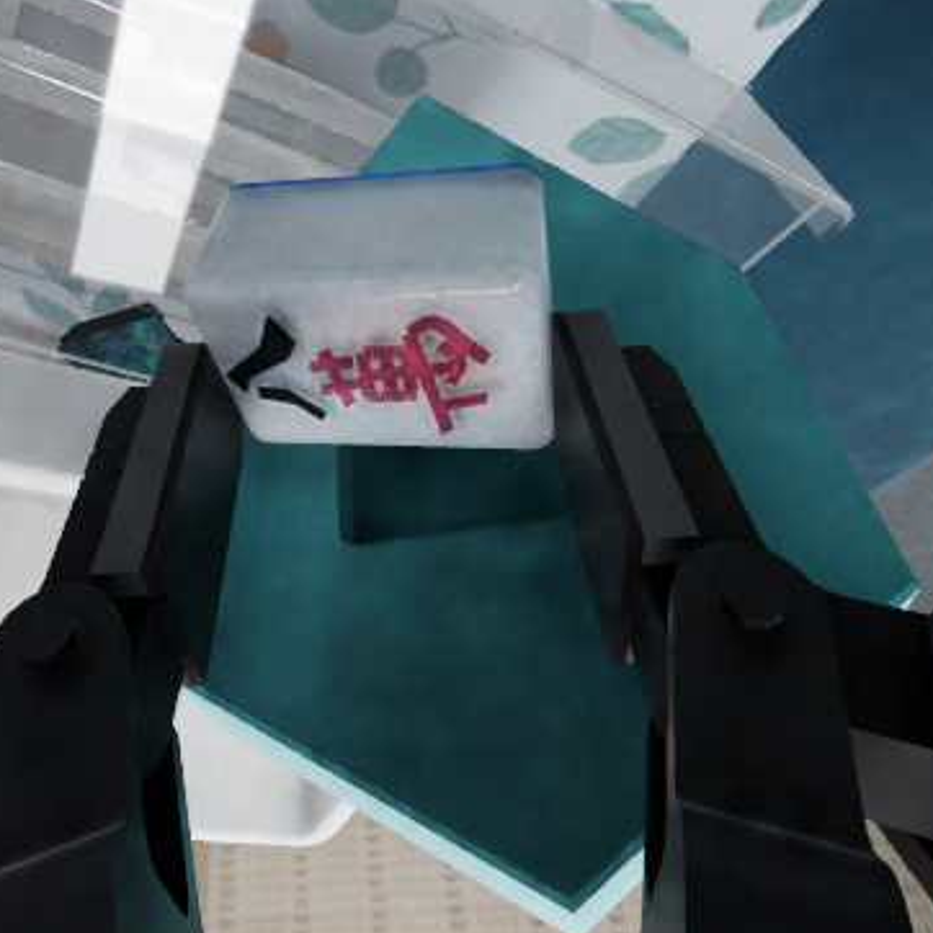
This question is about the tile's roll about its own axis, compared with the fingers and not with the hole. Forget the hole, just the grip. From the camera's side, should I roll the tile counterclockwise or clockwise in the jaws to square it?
counterclockwise
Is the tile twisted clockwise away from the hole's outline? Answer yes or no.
Yes
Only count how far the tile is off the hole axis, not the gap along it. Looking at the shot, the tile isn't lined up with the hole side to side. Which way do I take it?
Right
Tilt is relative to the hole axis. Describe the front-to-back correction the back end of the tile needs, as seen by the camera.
Leaning toward the camera
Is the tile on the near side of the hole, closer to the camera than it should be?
No
